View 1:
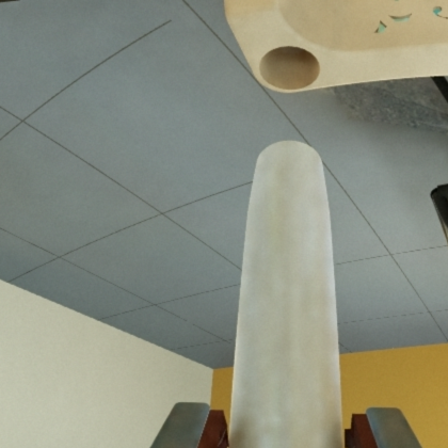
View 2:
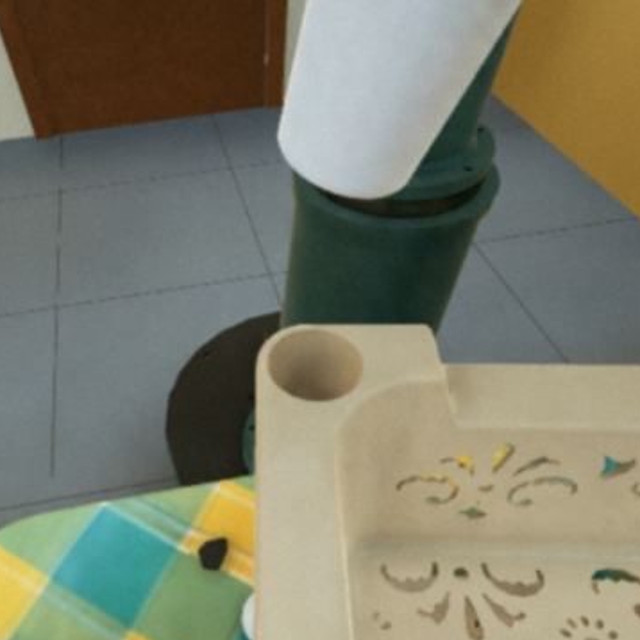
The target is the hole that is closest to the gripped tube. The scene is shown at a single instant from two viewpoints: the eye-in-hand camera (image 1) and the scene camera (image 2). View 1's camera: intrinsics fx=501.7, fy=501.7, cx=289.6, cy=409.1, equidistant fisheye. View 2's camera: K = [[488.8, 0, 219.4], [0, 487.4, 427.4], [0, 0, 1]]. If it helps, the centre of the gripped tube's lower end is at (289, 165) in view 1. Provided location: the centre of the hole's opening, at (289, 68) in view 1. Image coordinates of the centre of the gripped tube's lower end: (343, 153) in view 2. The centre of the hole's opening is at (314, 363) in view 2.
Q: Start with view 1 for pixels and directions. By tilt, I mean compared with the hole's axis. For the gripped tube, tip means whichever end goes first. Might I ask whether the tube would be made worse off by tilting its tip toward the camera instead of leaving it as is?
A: No

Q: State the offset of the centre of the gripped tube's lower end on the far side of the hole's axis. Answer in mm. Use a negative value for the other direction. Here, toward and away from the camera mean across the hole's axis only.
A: 0.3

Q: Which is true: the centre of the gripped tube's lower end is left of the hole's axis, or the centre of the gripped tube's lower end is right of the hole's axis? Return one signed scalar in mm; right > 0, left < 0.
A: 1.7

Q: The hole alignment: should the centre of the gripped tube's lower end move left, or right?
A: Left

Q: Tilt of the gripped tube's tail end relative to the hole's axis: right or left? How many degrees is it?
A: 1 degree right
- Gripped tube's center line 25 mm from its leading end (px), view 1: (288, 240)
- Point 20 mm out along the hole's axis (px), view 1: (285, 117)
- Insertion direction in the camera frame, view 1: [0.05, -0.98, 0.19]
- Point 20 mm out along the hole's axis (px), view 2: (330, 265)
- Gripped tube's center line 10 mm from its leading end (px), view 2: (386, 50)
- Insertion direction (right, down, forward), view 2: [0.05, 0.57, 0.82]
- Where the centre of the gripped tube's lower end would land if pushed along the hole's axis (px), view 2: (310, 370)
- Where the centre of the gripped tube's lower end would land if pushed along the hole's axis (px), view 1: (295, 69)

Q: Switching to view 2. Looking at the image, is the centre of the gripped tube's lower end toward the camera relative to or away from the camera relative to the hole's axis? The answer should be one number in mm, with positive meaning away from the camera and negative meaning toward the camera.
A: -1.6

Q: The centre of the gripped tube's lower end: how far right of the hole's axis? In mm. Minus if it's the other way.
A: -0.5
